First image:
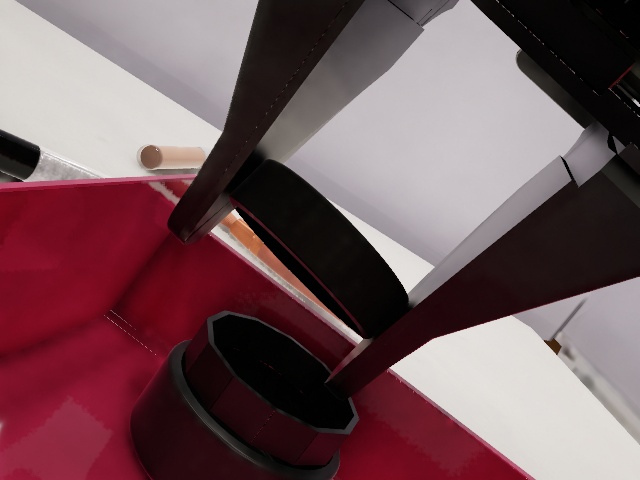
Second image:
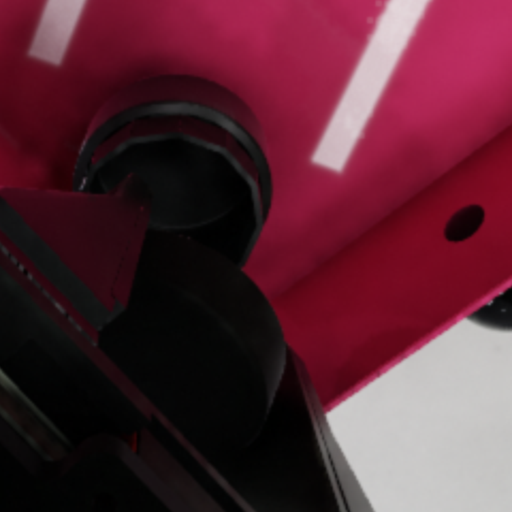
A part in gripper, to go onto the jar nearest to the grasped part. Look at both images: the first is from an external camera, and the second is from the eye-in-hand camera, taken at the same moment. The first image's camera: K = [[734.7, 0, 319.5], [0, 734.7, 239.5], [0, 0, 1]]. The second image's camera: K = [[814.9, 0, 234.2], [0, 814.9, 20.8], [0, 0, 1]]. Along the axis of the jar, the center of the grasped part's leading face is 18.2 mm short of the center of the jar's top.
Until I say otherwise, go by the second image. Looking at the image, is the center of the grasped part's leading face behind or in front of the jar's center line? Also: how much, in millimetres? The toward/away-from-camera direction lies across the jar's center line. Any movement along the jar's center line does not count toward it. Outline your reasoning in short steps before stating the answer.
The second image: leading end at [174, 322], jar at [169, 217]
The first image: leading end at [297, 270], jar at [284, 369]
Let g be the gap along the axis, d the offset away from the second image's camera, and s the offset to the right in the second image
s ≈ 3.4 mm
In the second image it looks 20.7 mm out along the axis: 0.52 g + 0.85 d - 0.02 s = 20.7
In the first image it looks 19.8 mm out along the axis: 0.93 g + 0.28 d - 0.24 s = 19.8
Solving: g = 18.2 mm, d = 13.3 mm
So: behind, 13.3 mm
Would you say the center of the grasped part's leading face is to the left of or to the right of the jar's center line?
right
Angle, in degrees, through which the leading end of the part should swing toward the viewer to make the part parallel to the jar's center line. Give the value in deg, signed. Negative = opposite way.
-10
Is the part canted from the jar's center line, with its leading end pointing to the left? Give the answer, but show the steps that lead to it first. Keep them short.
Leading end at [174, 322]
10 mm back along its center line: [154, 359]
If it were straight, that would be at [171, 357]
The difference has a component of 17.0 px to the left
At about 5.19 px/mm, that's 17.0 / 5.19 = 3.3 mm
Its tail end leans asin(3.3 / 10) = 19° that way, so its leading end points to the right
So: no
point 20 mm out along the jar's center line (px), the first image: [335, 300]
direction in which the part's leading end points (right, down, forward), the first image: [-0.71, 0.69, -0.12]
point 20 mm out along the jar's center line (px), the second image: [162, 271]
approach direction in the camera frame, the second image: [-0.01, -0.31, 0.95]
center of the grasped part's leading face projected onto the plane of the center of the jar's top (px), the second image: [179, 269]
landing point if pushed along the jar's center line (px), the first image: [254, 331]
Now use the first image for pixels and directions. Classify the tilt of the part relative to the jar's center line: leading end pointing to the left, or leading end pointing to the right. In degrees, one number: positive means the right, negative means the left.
-9
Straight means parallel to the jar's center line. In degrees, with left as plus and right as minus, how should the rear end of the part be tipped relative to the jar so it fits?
+9°
